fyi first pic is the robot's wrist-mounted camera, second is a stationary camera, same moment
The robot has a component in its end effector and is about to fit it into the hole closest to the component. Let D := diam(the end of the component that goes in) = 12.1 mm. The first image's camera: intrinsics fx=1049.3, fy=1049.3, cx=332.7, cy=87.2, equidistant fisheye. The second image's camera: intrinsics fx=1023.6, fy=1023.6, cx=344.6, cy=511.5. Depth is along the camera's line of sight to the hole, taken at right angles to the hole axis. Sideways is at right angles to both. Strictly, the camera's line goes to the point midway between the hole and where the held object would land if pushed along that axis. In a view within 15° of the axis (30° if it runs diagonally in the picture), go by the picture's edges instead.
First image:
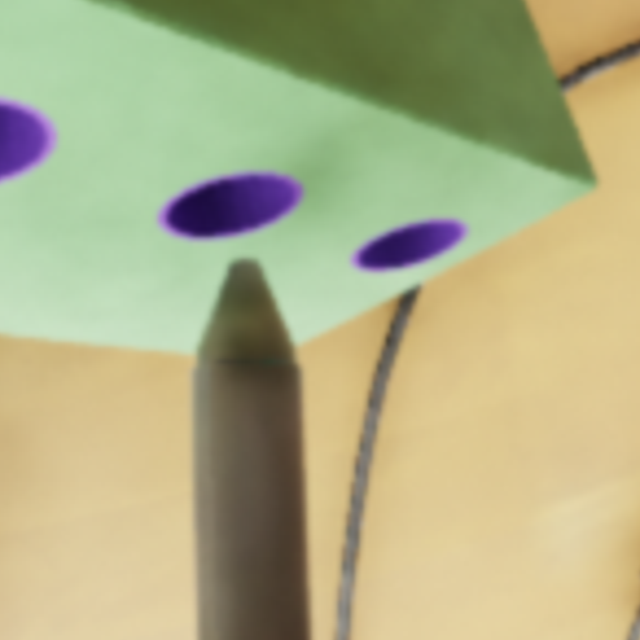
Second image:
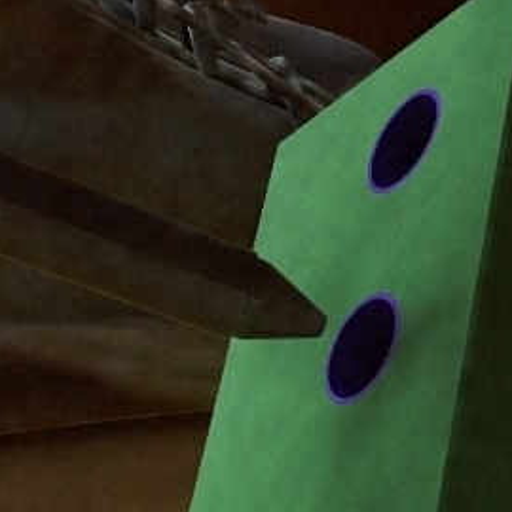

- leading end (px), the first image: (244, 258)
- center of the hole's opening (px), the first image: (231, 207)
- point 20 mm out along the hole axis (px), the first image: (269, 374)
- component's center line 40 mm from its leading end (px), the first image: (254, 622)
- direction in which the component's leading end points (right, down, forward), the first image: [-0.04, -0.93, 0.37]
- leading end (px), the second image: (325, 328)
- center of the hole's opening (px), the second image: (360, 348)
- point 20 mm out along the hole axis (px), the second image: (241, 287)
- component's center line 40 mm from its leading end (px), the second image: (35, 217)
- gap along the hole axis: 6 mm
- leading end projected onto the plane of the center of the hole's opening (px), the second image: (362, 346)
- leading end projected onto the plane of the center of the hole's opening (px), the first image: (232, 206)

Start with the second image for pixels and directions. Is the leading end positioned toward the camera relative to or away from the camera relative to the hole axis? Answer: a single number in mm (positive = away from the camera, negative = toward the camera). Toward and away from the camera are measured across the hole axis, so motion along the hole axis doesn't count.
0

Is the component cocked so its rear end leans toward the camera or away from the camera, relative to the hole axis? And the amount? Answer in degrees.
away, 13°

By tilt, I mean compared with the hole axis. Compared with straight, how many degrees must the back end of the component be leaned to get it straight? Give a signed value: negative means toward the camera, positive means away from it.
-13°

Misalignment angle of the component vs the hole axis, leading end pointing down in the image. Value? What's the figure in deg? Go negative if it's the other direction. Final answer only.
-6

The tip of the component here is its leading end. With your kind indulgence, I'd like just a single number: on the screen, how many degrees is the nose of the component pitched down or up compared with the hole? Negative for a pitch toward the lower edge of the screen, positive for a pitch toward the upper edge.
+6°

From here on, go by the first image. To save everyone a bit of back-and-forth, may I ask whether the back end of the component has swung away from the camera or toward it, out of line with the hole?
Away

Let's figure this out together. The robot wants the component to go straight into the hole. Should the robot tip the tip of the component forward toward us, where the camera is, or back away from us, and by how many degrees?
Back away from us, 9 degrees.
